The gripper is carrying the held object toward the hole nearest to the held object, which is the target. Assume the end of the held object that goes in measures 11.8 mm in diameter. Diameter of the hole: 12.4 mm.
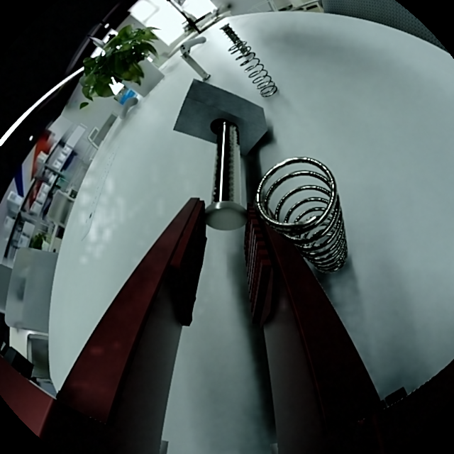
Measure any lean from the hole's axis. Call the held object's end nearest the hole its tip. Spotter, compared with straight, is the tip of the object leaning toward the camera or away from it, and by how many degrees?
Away from the camera, 5°
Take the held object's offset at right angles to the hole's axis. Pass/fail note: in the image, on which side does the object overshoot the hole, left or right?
Right
